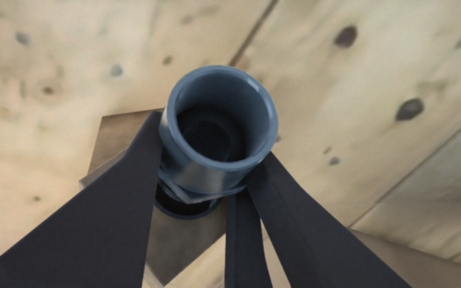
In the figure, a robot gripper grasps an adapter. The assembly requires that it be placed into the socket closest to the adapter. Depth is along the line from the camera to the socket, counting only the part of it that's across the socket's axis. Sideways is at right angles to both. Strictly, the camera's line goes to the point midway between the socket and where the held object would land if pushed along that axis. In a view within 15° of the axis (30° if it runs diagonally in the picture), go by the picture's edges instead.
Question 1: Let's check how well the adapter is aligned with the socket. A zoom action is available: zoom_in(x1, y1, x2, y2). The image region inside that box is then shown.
zoom_in(110, 90, 280, 260)
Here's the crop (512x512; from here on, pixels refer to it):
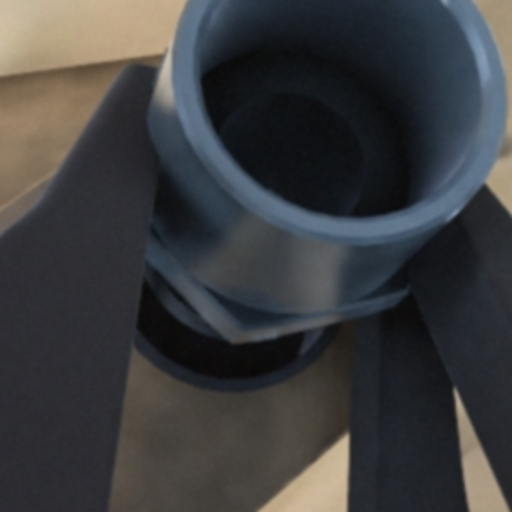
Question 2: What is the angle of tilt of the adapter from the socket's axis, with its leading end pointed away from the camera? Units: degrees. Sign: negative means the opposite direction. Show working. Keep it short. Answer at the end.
If it were straight, the adapter would be seen about 21° from end-on
It's seen about 20° from end-on
Its tail end leans 21 - 20 = 1° towards the camera, so its leading end points away from the camera
Answer: 1
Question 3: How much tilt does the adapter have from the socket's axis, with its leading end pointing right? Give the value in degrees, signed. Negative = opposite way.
-1
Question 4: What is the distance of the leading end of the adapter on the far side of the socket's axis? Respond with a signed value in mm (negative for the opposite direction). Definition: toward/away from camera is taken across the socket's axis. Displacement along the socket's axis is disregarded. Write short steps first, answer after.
Leading end at (240, 242), socket at (230, 269)
Gap along the axis ≈ 3.2 mm
Pushed straight in, it lands at (234, 252)
Its miss has a component of 16.9 px away from the camera
Scale that way ≈ 9.35 px/mm
Offset = 16.9 / 9.35 = 1.8 mm
Answer: 1.8
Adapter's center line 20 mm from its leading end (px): (282, 176)
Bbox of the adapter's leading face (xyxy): [136, 146, 340, 343]
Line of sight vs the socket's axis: 20 degrees
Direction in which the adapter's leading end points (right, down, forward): [-0.26, 0.34, 0.90]
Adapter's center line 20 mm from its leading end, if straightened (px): (279, 170)
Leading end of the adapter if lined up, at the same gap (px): (235, 259)
